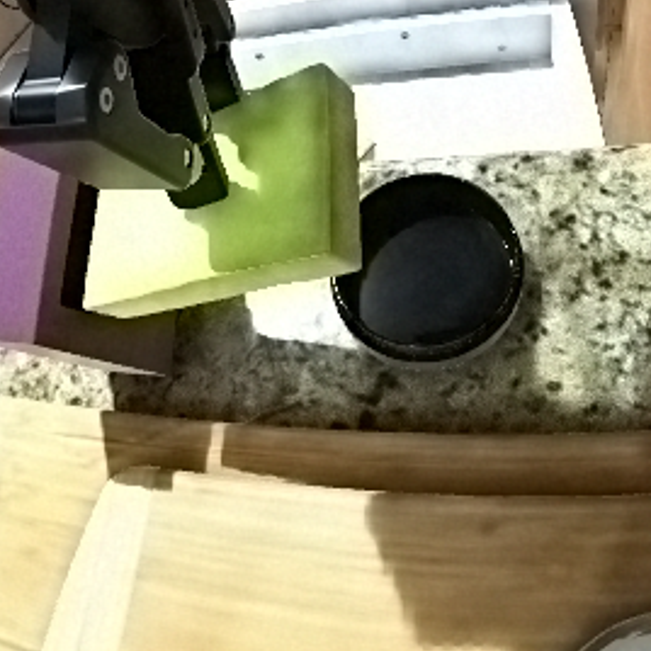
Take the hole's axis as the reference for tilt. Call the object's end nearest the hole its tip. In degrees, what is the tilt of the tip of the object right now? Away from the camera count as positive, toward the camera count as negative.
+17.1°
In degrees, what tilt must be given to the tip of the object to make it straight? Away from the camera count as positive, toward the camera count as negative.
-17.1°
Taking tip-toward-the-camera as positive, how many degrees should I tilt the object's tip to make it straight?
17.1 degrees
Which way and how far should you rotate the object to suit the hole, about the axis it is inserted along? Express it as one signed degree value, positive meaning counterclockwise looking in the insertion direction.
+3.5°
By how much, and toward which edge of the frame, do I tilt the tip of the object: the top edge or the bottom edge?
10.3° toward the top edge
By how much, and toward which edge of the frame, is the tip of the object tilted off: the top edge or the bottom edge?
10.3° toward the bottom edge
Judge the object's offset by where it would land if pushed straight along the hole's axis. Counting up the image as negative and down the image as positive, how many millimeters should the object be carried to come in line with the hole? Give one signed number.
-5.1 mm
